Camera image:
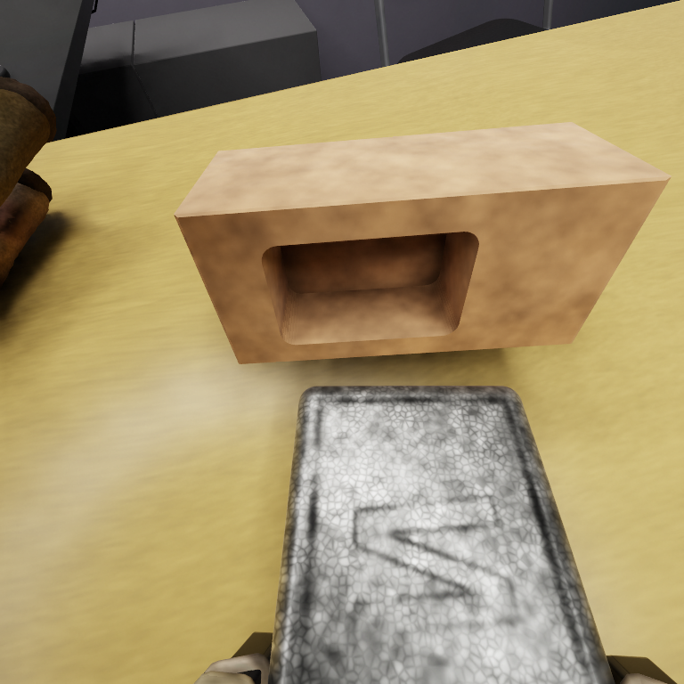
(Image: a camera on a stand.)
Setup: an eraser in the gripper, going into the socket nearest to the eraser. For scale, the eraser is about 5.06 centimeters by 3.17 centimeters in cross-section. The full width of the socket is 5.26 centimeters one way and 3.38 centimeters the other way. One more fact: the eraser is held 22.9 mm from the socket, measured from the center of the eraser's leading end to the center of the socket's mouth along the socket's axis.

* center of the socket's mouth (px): [369, 296]
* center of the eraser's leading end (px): [400, 409]
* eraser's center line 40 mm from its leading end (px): [418, 601]
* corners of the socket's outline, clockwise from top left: [256, 246], [482, 230], [457, 334], [283, 345]
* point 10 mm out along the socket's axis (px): [372, 321]
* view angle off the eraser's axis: 64.2°
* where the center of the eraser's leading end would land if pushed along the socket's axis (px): [389, 346]
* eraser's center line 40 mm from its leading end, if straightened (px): [432, 599]
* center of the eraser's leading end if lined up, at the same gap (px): [377, 360]
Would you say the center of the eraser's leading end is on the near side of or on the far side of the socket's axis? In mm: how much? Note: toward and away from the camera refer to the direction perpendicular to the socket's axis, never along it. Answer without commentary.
far side, 20.7 mm
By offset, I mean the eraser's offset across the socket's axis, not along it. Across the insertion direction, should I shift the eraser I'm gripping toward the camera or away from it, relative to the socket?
I should shift it toward the camera.
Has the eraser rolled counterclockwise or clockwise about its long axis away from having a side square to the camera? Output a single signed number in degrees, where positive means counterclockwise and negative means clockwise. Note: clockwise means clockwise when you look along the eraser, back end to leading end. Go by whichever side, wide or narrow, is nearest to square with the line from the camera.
-8.5
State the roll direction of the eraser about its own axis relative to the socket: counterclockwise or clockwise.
clockwise
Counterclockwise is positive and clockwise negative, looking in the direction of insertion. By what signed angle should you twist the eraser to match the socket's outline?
+2.2°
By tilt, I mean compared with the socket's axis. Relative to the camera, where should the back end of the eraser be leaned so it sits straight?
Toward the camera
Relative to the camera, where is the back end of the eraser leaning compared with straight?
Away from the camera
